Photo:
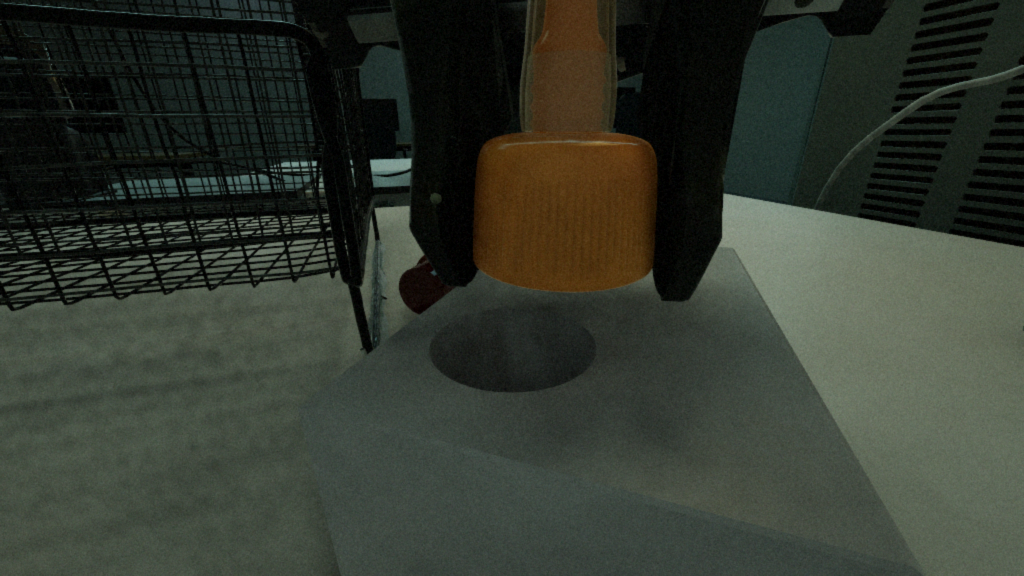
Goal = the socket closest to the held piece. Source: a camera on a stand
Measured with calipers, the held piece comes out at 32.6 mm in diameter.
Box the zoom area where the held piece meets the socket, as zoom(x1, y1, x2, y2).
zoom(390, 0, 930, 540)
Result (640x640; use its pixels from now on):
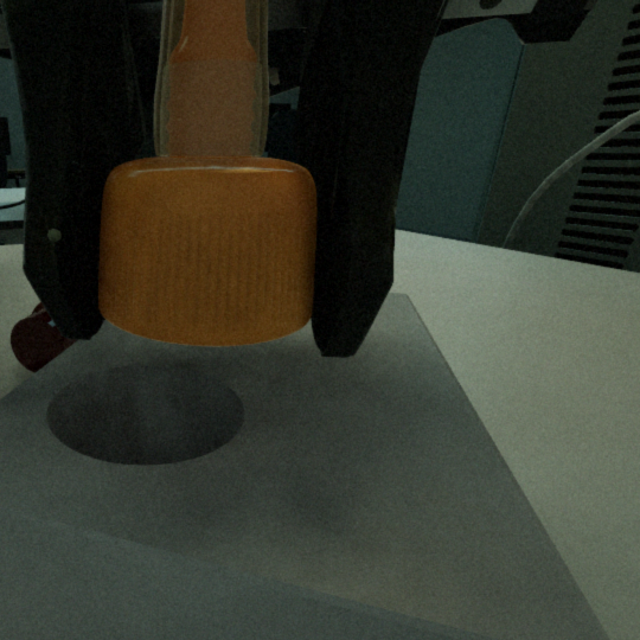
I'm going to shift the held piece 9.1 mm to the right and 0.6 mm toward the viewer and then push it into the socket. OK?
Not yet. That move goes the wrong way. Shift the held piece 9.1 mm to the left and 0.6 mm toward the viewer. Then guide it straight in.
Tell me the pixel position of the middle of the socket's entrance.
[145, 405]
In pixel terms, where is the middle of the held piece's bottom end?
[202, 306]
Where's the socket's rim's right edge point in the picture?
[244, 407]
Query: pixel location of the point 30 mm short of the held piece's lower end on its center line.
[213, 91]
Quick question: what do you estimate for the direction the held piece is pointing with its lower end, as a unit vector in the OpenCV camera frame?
[0.00, 0.92, 0.39]
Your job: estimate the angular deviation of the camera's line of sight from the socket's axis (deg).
61 degrees
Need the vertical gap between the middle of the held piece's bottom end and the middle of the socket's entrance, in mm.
17.7 mm
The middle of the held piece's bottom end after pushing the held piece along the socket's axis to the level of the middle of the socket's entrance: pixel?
[198, 404]
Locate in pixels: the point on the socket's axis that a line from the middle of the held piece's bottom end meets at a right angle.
[144, 306]
